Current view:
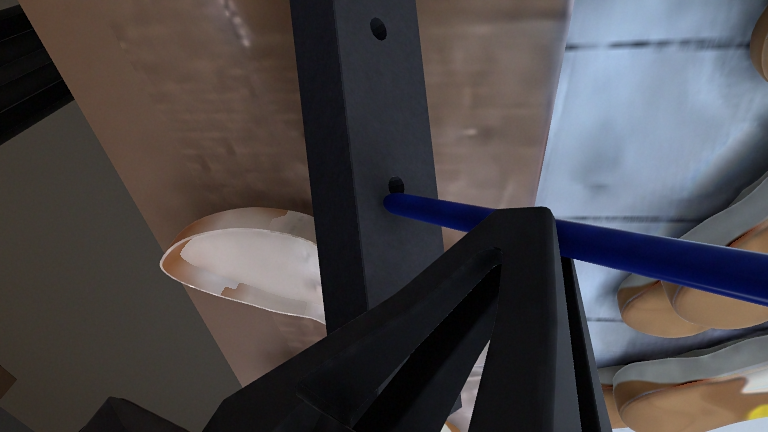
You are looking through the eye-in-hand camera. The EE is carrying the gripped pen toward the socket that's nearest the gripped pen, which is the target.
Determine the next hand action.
Swing the gripped pen's tail end 11° up in the image and 13° away from the camera, pivoting on its leading end. Shift the gripped pen 5.2 mm up in the image and 8.2 mm away from the camera. Then guide it straight in.
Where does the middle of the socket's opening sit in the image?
[396, 187]
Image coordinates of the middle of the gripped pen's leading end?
[389, 202]
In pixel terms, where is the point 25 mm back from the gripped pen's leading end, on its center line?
[433, 211]
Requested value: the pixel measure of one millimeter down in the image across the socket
2.6
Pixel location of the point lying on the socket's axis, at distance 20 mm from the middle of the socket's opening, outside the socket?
[437, 179]
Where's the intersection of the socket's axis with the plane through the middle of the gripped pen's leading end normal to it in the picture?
[402, 186]
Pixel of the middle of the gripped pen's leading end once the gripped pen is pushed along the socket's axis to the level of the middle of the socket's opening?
[383, 203]
